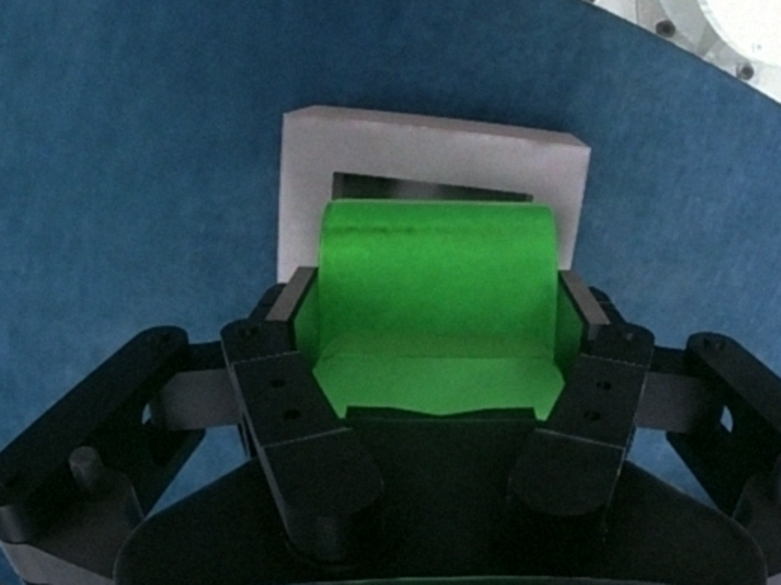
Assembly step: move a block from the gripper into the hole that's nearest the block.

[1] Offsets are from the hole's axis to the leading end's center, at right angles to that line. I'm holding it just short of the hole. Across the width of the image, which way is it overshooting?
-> To the right.
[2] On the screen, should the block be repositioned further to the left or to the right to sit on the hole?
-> It should be repositioned further to the left.
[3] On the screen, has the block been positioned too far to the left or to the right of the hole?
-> It has been positioned too far to the right.
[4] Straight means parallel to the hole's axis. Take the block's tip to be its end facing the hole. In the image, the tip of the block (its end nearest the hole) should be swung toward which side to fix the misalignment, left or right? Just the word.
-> right
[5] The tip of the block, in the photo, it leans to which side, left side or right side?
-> left
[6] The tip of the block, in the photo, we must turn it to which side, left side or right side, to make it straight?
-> right
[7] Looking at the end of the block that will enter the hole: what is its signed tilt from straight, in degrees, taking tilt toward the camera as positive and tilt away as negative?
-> -11°
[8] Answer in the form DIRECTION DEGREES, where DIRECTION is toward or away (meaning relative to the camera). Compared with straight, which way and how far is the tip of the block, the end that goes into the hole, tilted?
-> away 11
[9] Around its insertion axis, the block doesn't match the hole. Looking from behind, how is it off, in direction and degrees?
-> Counter-clockwise by 5°
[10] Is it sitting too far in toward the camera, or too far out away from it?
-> Too far out away from it
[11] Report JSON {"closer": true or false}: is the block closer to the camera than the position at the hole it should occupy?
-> {"closer": false}
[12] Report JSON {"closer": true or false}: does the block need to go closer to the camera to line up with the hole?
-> {"closer": true}
